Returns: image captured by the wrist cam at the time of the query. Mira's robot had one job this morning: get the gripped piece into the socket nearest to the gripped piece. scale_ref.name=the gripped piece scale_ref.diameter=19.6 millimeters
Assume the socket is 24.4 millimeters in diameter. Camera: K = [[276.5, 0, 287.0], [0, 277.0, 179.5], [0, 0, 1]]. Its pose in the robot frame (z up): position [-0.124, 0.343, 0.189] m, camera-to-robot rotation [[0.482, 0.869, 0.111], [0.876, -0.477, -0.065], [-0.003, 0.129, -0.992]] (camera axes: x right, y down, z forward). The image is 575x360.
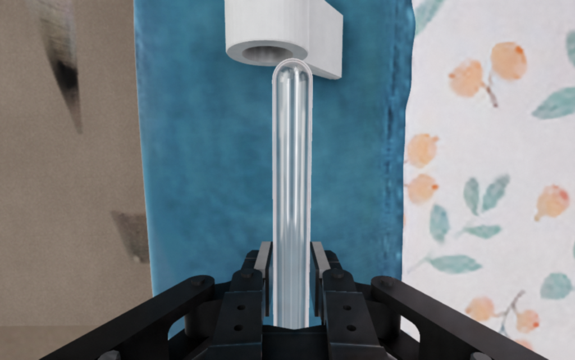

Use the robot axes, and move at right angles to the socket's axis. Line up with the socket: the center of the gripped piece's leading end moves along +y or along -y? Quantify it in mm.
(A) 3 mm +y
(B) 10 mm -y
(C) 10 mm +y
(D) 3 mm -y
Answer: B
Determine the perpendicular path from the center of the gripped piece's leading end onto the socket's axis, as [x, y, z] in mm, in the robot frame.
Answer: [-5.7, -10.4, 1.5]
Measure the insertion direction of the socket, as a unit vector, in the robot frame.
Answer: [-0.88, 0.48, 0.00]
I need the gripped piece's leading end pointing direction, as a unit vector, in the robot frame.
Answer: [-0.87, 0.48, 0.03]
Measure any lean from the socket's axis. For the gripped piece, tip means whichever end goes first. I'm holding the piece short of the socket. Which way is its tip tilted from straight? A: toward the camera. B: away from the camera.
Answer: A
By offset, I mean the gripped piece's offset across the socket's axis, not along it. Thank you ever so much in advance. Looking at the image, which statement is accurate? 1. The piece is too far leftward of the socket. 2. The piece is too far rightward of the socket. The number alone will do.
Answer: 2
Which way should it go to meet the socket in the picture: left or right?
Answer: Left
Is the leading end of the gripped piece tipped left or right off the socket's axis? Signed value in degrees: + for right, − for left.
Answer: 0
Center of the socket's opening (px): [267, 55]
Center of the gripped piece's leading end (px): [292, 59]
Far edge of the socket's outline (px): [268, 62]
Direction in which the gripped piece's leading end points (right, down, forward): [0.00, -0.99, -0.16]
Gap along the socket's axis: 1 mm
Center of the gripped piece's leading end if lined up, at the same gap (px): [267, 58]
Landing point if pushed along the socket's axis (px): [292, 55]
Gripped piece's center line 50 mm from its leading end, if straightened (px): [292, 163]
